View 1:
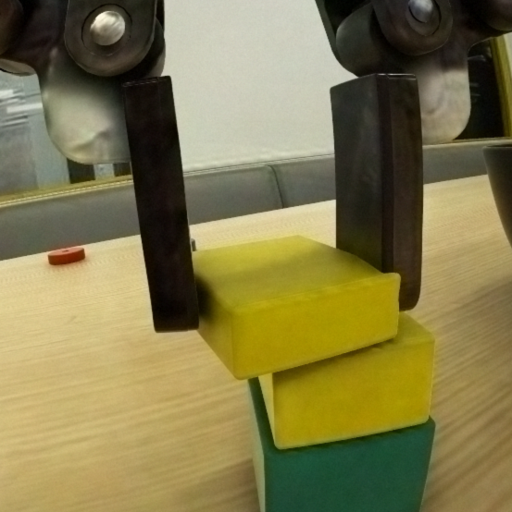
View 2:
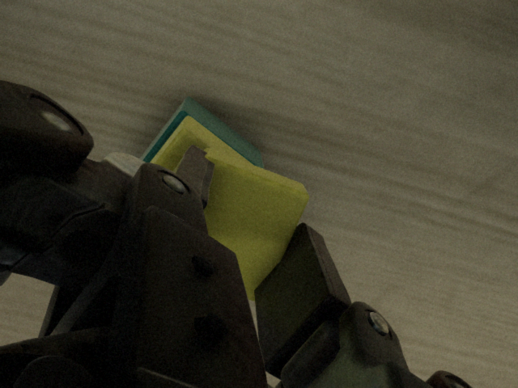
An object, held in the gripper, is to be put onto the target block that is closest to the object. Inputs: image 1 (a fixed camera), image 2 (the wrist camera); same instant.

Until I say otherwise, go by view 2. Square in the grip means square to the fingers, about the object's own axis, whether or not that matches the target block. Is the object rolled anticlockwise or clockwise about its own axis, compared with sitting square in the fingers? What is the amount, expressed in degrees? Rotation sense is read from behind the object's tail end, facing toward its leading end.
Anticlockwise, 15.0 degrees

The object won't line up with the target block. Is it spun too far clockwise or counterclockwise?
It's spun 17.4° too far counterclockwise.

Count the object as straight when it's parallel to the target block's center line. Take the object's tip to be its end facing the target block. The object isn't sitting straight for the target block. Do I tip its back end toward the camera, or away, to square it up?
Away

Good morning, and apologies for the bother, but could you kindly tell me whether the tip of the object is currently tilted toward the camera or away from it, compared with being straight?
Away

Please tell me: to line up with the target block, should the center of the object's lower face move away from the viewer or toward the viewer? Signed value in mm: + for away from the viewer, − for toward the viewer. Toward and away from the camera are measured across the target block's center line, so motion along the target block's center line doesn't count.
-2.2

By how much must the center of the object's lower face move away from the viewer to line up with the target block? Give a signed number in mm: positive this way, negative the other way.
-2.2

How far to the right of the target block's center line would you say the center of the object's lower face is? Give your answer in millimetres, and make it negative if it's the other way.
12.2

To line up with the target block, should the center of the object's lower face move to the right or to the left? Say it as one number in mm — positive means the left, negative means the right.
12.2
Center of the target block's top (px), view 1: [332, 315]
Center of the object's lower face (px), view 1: [277, 323]
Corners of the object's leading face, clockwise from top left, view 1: [175, 308], [301, 283], [399, 338], [236, 385]
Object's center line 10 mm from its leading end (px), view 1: [275, 267]
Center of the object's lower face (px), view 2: [233, 218]
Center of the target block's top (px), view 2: [188, 205]
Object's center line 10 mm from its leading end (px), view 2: [233, 233]
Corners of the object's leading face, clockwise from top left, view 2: [205, 145], [304, 183], [258, 284], [164, 253]
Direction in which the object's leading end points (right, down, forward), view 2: [-0.07, -0.31, 0.95]
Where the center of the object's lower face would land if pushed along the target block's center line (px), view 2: [233, 215]
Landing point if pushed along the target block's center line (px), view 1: [277, 333]
